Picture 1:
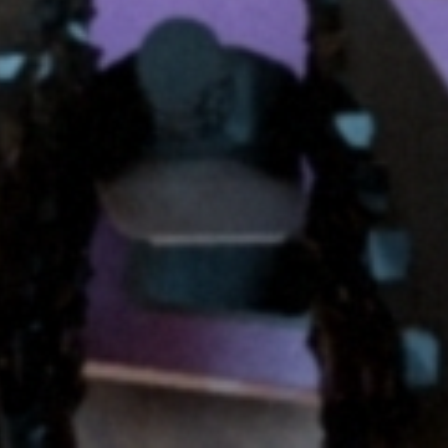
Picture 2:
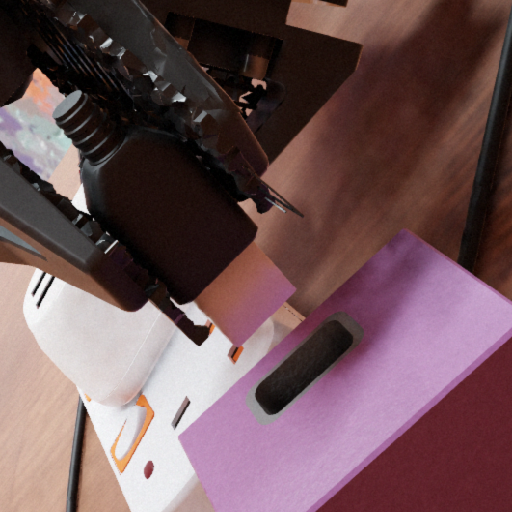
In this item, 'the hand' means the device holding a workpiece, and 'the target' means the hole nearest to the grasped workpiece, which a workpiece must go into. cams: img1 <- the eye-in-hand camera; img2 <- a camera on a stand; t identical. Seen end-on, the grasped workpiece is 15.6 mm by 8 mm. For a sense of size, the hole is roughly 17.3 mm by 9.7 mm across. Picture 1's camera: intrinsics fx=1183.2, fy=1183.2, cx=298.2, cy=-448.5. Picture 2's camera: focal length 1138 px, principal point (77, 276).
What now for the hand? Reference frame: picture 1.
Swing the workpiece's back end 3.4 degrees toward the bottom of the picture, pivoting on its leading end. Roll it 6.5 degrees clockwise, as seen from its back end. Shift the workpiece 1.0 mm to the right and 1.4 mm toward the bottom of the picture. Then slide it straight in.

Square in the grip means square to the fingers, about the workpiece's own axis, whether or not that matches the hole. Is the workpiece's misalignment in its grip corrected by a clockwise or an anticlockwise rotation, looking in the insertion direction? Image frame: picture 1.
Anticlockwise

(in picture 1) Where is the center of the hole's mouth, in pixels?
(233, 251)

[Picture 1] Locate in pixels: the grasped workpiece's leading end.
(218, 214)

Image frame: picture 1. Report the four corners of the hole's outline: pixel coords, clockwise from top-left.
(155, 185), (326, 205), (317, 320), (137, 298)

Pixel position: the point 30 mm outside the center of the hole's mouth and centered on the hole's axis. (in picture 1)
(221, 198)

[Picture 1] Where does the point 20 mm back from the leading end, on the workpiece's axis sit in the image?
(203, 156)

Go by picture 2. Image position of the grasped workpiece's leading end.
(261, 314)

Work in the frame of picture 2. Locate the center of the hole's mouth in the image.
(302, 367)

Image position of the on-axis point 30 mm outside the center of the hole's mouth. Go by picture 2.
(173, 235)

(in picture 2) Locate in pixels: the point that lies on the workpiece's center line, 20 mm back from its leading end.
(176, 222)

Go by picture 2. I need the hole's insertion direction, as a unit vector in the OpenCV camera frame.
[0.68, 0.65, 0.35]

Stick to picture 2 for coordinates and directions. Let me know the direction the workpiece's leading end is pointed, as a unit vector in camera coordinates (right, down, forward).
[0.65, 0.64, 0.40]

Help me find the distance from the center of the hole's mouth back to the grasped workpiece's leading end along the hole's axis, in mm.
12.0 mm

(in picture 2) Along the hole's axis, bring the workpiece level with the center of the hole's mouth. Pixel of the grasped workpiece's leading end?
(311, 365)

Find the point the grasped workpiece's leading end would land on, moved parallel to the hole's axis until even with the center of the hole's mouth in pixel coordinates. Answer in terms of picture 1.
(223, 234)

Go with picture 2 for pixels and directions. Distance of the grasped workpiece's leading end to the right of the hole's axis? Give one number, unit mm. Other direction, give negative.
+1.1

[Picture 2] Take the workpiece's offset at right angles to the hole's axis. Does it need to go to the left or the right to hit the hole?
left
